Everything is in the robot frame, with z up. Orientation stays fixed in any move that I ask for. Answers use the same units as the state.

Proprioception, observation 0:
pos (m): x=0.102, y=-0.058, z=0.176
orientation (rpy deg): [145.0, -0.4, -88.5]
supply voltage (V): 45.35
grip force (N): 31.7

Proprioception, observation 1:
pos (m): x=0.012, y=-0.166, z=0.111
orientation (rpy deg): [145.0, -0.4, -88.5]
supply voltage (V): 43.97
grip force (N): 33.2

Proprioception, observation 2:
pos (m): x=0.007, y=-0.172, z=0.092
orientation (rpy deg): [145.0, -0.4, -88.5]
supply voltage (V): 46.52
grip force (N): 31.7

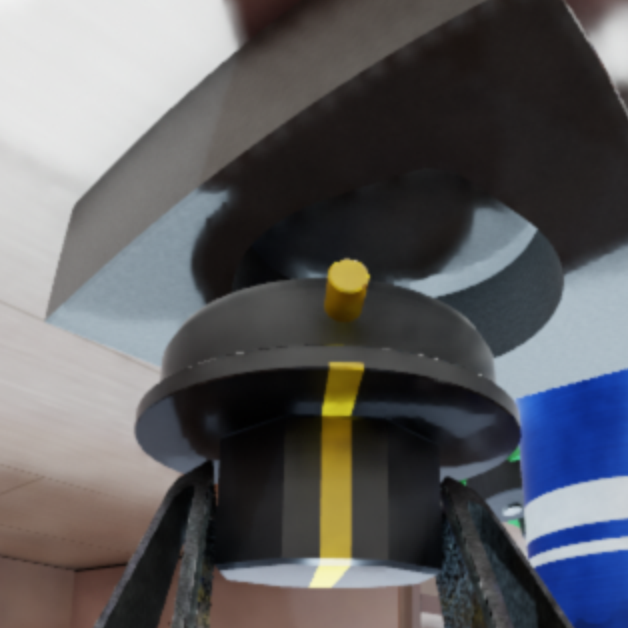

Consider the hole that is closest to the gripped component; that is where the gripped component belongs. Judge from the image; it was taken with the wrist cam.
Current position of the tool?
x=0.007, y=-0.172, z=0.092
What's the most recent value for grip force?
31.7 N
